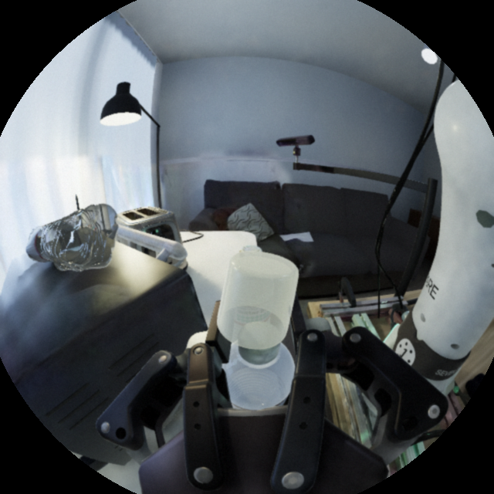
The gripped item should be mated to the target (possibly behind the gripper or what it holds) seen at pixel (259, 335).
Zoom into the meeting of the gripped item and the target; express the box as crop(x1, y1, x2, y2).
crop(160, 250, 310, 400)
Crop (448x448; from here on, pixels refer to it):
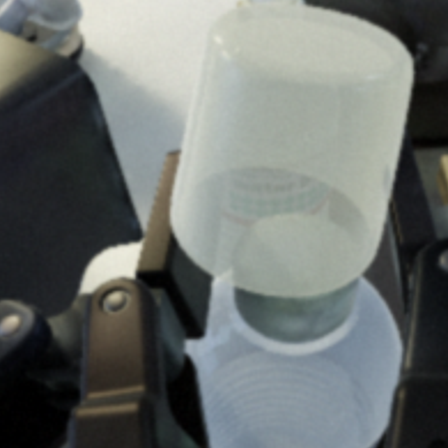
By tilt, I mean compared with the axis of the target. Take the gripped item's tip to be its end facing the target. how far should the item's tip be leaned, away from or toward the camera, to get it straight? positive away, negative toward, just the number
+8°
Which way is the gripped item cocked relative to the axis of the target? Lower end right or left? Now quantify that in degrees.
8 deg left
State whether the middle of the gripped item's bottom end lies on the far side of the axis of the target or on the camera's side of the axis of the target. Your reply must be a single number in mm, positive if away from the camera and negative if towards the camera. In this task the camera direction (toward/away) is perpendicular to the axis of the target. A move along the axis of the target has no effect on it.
-2.8
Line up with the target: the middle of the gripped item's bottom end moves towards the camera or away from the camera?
away
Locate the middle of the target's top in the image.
(297, 254)
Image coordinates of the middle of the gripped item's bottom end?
(275, 222)
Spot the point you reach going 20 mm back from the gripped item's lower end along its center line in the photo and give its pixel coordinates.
(294, 133)
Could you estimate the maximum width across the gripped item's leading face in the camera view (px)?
209
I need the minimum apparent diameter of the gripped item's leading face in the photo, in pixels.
130
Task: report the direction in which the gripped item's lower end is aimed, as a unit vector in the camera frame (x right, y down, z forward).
[-0.15, 0.95, 0.27]
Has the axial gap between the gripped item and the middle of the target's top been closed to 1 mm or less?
no
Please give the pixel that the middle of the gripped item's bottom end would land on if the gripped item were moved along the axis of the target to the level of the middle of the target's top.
(273, 263)
